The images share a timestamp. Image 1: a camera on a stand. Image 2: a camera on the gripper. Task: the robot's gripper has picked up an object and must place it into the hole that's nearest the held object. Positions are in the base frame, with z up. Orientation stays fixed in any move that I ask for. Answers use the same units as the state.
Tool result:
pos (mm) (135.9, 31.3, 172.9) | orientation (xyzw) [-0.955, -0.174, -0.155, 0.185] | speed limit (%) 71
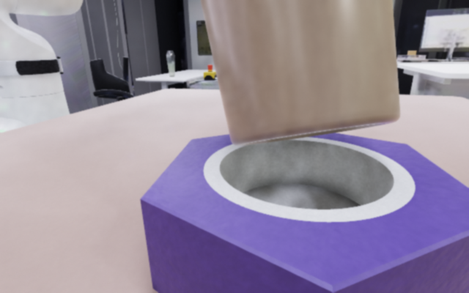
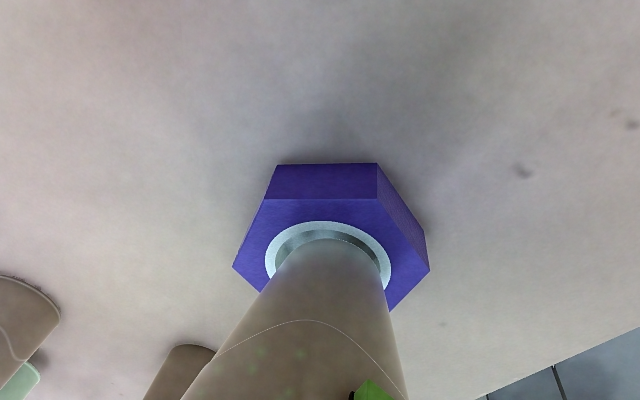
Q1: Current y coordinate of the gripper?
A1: 31.3 mm
